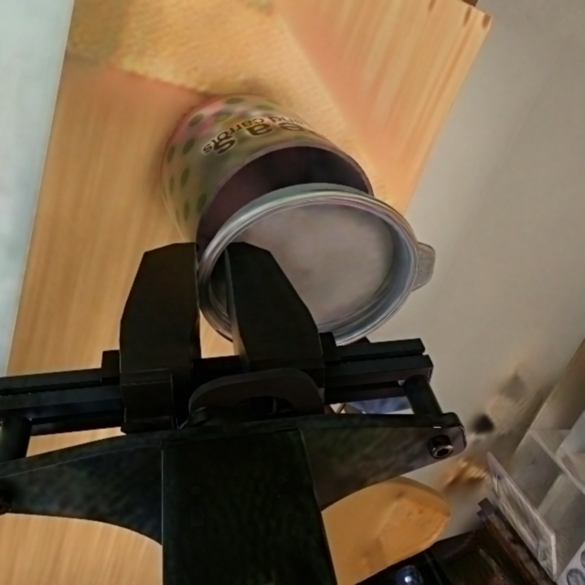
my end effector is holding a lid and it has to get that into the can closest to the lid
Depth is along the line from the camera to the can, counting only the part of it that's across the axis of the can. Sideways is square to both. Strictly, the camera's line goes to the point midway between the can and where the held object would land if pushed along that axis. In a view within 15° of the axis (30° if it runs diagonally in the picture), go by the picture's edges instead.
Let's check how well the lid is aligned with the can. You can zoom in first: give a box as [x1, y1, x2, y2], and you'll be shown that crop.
[130, 110, 450, 430]
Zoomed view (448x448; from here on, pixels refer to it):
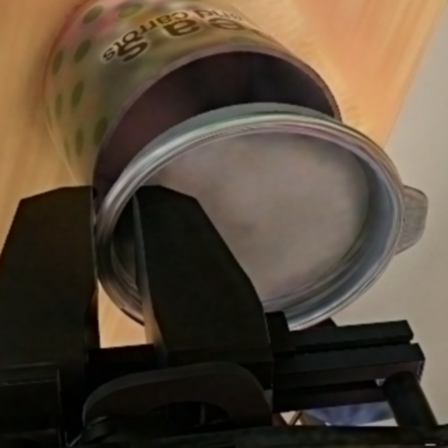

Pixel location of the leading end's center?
(245, 215)

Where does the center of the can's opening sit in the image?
(224, 176)

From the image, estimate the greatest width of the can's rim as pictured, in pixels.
257 px

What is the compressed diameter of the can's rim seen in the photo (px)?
210 px

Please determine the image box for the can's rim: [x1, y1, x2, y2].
[100, 53, 338, 283]

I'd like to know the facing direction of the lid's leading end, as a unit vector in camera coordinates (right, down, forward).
[-0.16, -0.72, 0.68]

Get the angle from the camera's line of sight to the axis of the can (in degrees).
35.2 degrees

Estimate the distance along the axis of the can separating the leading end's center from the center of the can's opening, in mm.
21 mm

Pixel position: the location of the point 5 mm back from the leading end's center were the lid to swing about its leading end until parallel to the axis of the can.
(254, 226)

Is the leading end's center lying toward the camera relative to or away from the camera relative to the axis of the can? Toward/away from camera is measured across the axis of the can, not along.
toward

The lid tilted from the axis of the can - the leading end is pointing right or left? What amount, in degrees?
right, 17.0 degrees

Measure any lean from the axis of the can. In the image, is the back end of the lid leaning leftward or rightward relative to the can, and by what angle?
Leftward, 17.0°

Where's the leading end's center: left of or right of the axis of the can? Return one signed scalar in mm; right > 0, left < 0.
-2

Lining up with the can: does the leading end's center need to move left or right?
right

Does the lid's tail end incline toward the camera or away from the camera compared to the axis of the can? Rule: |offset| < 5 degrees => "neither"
neither
